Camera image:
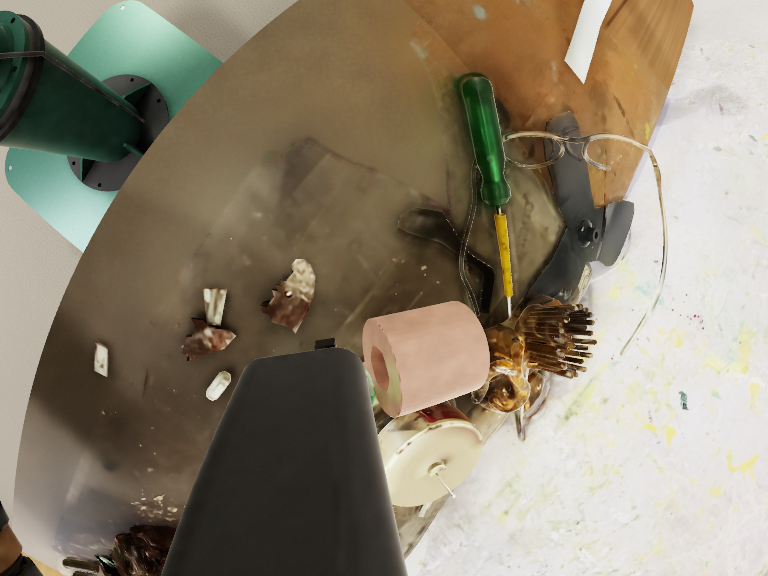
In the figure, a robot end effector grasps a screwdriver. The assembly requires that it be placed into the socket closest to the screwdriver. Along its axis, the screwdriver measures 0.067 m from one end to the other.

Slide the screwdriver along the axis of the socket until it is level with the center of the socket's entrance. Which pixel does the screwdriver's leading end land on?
(381, 382)

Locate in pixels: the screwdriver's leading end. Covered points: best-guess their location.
(372, 384)

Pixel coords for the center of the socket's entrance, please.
(379, 368)

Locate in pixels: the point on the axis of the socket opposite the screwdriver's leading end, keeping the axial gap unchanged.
(369, 371)

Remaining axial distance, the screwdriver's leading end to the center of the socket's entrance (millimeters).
6.4 mm

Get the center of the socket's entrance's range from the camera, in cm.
20.9 cm

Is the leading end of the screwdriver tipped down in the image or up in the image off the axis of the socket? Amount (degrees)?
up, 3 deg

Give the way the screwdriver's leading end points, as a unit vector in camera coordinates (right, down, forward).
[0.93, -0.23, 0.29]

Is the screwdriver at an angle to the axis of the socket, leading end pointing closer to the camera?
yes
